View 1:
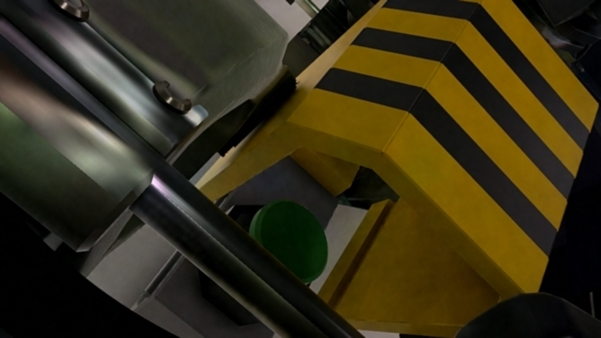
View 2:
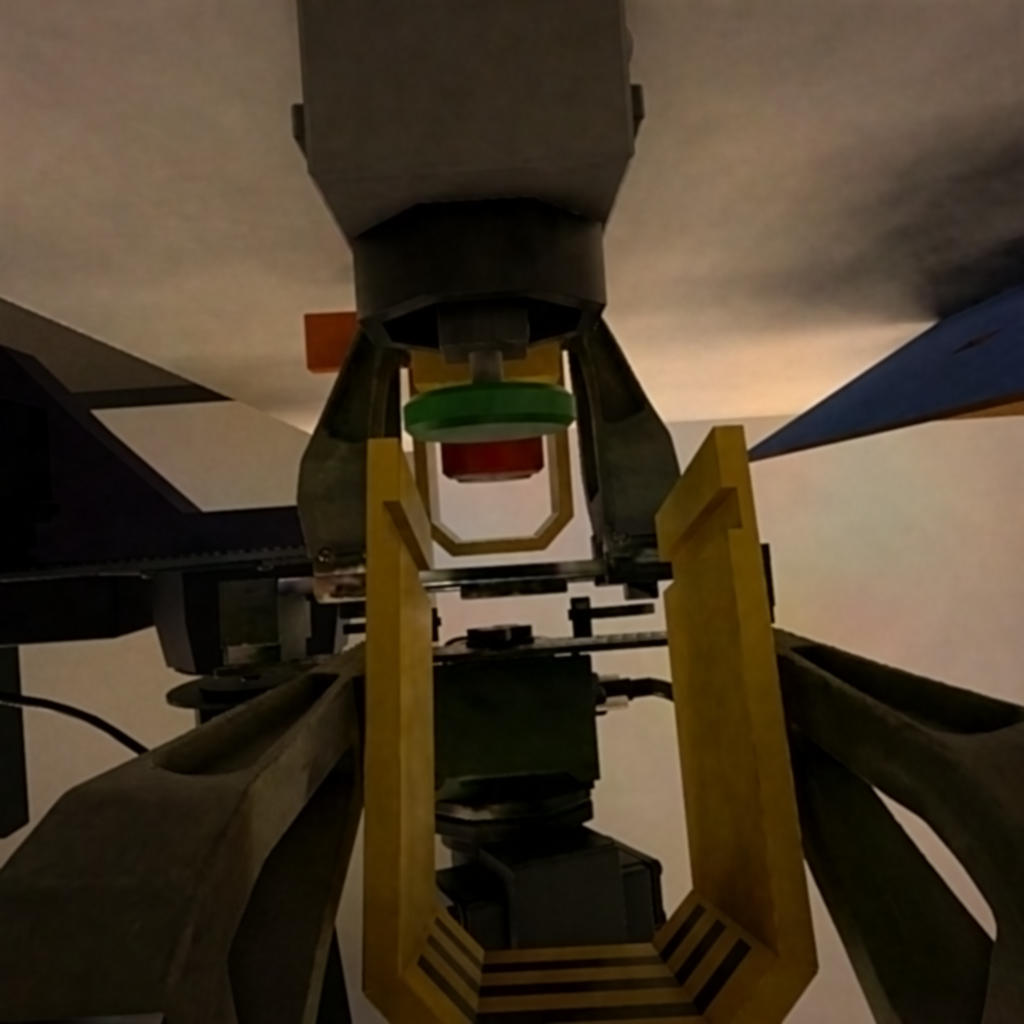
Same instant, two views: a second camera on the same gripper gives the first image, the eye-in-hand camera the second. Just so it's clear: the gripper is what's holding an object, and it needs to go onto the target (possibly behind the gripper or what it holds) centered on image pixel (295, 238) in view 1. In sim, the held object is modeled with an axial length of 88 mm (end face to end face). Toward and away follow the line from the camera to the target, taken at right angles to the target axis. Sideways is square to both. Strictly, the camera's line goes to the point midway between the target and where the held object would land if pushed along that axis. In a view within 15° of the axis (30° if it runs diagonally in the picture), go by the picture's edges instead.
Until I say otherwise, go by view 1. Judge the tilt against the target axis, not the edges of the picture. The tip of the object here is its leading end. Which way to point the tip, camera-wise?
Toward the camera.

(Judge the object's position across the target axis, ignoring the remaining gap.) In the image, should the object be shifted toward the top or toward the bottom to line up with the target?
Toward the bottom

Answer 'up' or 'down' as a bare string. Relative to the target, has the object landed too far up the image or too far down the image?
up

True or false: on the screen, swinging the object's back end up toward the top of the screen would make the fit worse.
False

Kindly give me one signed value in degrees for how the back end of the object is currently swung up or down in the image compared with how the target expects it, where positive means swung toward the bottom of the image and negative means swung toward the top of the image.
+7.1°

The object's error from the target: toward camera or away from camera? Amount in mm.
Toward camera, 4.0 mm.

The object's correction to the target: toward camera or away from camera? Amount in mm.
Away from camera, 4.0 mm.

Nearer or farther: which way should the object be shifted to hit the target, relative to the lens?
Farther
